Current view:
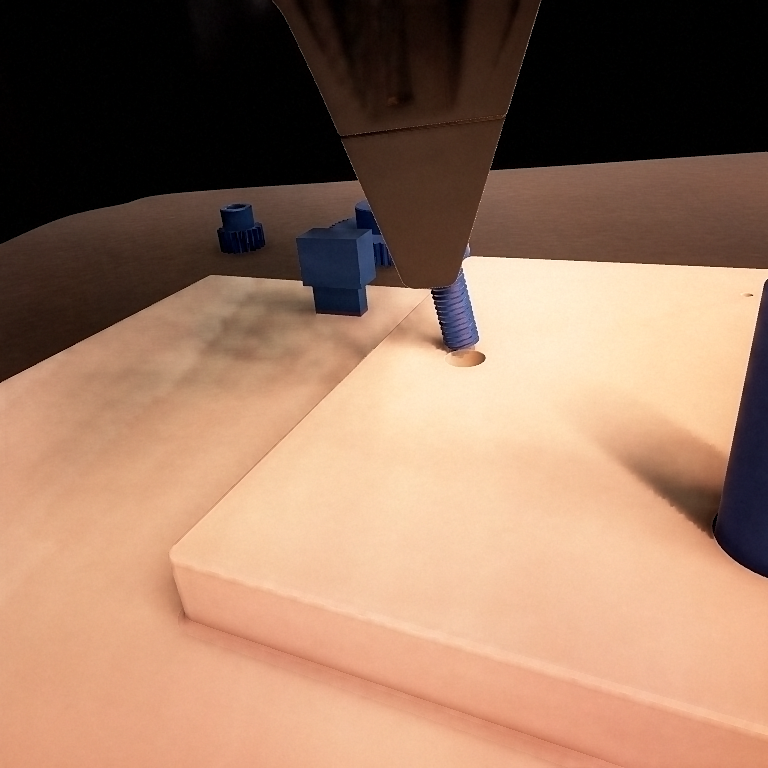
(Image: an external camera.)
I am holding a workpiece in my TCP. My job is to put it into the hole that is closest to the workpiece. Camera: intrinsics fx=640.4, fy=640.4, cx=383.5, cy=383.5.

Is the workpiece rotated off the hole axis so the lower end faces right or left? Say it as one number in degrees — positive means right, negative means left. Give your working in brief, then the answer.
Lower end at (462, 341)
10 mm back along its center line: (452, 302)
If it were straight, that would be at (460, 300)
The difference has a component of 8.6 px left
At about 4.5 px/mm, that's 8.6 / 4.5 = 1.9 mm
Its back end leans asin(1.9 / 10) = 11° that way, so its lower end points right
Answer: 11
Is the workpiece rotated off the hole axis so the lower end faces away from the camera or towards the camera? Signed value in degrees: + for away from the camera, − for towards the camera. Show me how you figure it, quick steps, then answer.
If it were straight, the workpiece would be seen about 66° from end-on
It's seen about 64° from end-on
Its back end leans 66 - 64 = 2° towards the camera, so its lower end points away from the camera
Answer: 2
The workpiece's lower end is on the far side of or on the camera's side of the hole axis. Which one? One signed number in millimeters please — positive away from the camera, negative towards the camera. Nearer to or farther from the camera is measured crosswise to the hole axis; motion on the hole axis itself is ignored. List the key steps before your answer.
Lower end at (462, 341), hole at (465, 357)
Gap along the axis ≈ 1.8 mm
Pushed straight in, it lands at (462, 348)
Its miss has a component of 9.3 px away from the camera
Scale that way ≈ 1.86 px/mm
Offset = 9.3 / 1.86 = 5.0 mm
Answer: 5.0
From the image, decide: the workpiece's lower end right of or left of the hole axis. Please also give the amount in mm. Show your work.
Lower end at (462, 341), hole at (465, 357)
Gap along the axis ≈ 1.8 mm
Pushed straight in, it lands at (462, 348)
Its miss has a component of 2.5 px left
Scale that way ≈ 4.41 px/mm
Offset = 2.5 / 4.41 = 0.6 mm
Answer: left, 0.6 mm
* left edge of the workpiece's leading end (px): (444, 345)
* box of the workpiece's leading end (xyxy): [444, 332, 479, 350]
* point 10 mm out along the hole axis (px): (463, 316)
